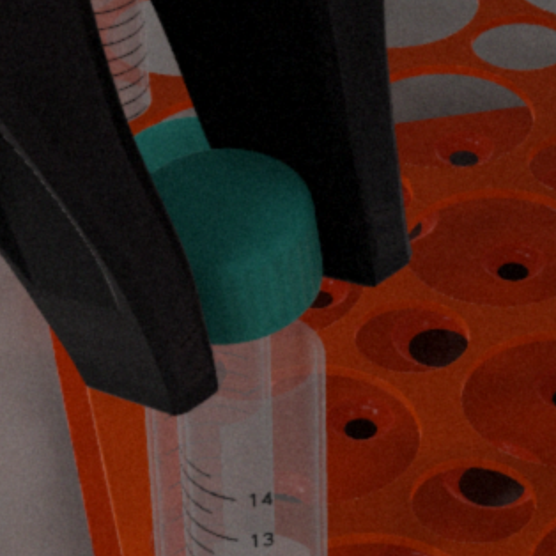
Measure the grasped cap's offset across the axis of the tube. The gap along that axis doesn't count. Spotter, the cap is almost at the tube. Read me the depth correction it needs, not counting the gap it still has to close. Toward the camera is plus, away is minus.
+1.4 mm

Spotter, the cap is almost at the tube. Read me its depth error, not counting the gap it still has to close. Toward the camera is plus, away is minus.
-1.4 mm

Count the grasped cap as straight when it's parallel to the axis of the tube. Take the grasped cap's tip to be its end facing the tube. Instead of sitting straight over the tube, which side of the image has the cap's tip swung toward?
Right

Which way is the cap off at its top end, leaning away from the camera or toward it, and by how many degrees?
Toward the camera, 5°

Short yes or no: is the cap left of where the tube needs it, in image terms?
Yes

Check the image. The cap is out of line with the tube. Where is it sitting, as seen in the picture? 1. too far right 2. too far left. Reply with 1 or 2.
2

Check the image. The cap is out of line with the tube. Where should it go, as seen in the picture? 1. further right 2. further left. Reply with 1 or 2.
1
